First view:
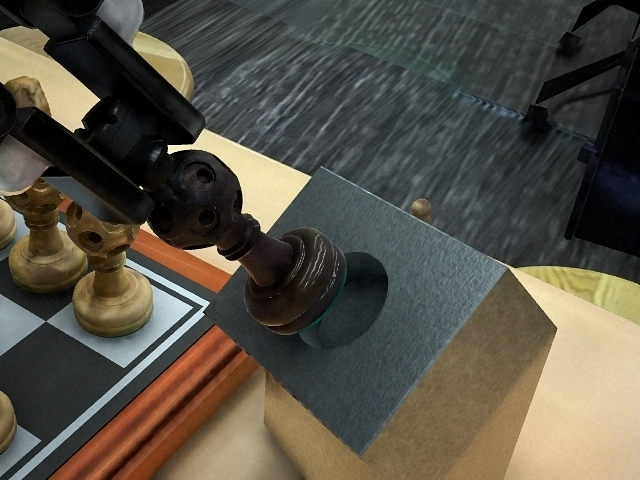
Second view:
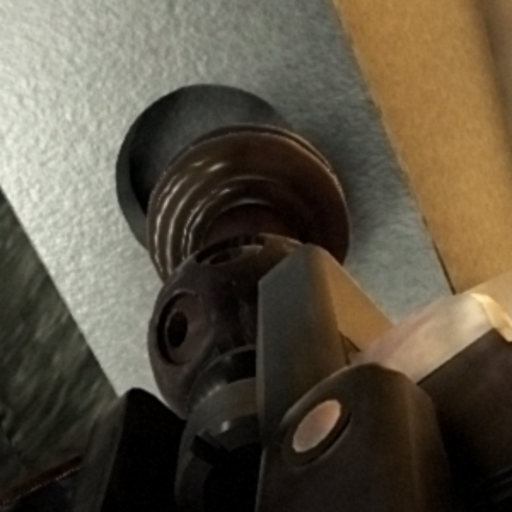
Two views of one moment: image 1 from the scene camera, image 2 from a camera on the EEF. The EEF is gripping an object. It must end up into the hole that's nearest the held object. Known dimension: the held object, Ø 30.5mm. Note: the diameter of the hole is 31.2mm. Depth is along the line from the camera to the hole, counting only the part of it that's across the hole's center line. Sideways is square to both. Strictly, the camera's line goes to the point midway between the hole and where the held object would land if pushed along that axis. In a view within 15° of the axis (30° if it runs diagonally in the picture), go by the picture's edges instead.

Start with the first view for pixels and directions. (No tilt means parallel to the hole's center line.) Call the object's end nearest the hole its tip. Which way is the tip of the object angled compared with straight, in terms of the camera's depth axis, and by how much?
Toward the camera, 8°
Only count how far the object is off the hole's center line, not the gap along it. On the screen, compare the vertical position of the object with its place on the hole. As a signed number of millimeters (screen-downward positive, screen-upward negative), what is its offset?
+4.1 mm
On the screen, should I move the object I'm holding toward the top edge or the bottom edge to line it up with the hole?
top
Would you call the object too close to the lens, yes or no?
No
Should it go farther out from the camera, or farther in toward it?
Farther in toward the camera, 5.6 mm.
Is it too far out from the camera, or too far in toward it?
Too far out from the camera, 5.6 mm.
